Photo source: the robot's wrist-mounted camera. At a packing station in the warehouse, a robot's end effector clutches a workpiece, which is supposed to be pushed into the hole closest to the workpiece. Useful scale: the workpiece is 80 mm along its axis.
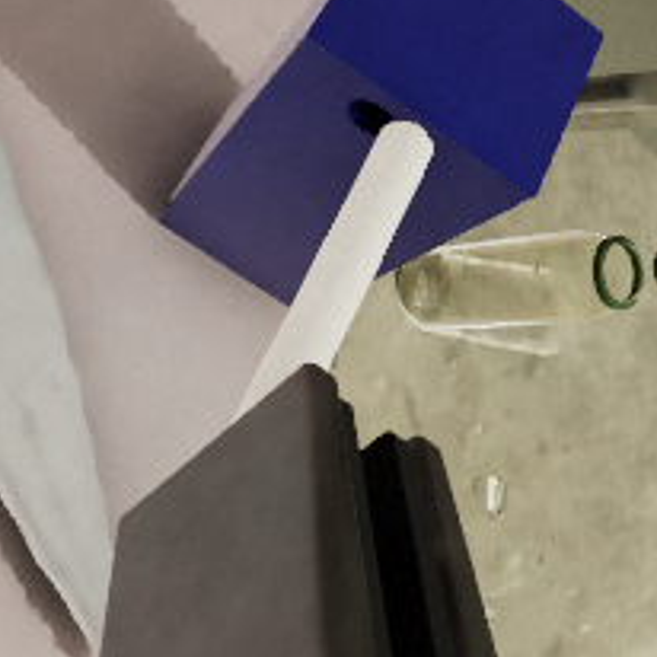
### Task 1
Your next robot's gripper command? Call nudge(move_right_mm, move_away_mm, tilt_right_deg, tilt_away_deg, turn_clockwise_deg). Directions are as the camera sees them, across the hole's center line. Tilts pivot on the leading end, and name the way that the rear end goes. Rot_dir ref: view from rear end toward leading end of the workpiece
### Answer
nudge(-5.4, 9.1, -2, -3, 0)
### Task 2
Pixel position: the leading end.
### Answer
(412, 130)
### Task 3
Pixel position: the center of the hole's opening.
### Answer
(371, 118)
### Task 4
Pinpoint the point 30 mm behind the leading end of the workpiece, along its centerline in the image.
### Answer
(310, 336)
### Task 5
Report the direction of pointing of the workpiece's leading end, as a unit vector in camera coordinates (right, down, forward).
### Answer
[0.43, -0.84, 0.32]
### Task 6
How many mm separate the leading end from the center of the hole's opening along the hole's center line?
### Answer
4.3 mm
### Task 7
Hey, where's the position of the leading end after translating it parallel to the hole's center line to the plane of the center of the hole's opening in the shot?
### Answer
(425, 106)
